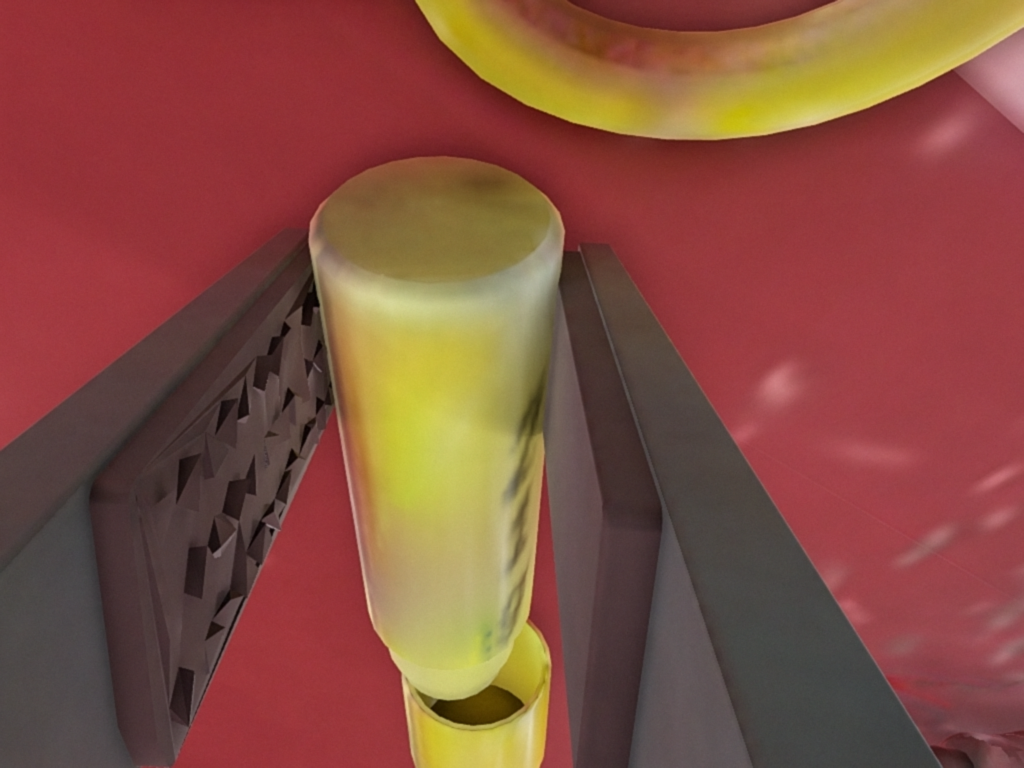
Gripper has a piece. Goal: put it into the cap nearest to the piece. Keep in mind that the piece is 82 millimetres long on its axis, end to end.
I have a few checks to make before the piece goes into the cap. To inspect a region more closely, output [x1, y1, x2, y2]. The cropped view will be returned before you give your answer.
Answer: [220, 138, 850, 768]
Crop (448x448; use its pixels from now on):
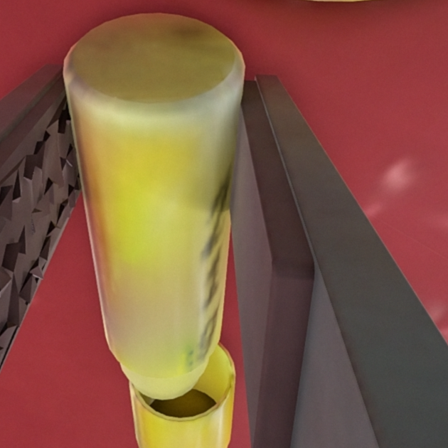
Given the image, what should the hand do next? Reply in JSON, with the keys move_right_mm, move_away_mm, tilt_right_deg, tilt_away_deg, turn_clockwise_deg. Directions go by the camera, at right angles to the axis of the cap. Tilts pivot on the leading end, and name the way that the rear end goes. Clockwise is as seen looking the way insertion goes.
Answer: {"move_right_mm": 3.9, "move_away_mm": -2.2, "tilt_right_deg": -1, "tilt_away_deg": 5, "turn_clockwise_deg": 0}
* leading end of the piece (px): [164, 363]
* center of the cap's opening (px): [182, 373]
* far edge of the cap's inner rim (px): [180, 334]
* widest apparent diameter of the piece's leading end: 76 px
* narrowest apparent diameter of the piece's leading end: 69 px
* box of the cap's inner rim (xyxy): [135, 334, 228, 417]
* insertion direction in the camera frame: [-0.01, 0.77, 0.64]
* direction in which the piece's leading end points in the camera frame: [-0.03, 0.72, 0.70]
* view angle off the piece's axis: 28.4°
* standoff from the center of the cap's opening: 1.2 mm
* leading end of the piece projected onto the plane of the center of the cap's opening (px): [165, 366]
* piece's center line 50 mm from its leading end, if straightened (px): [155, 200]
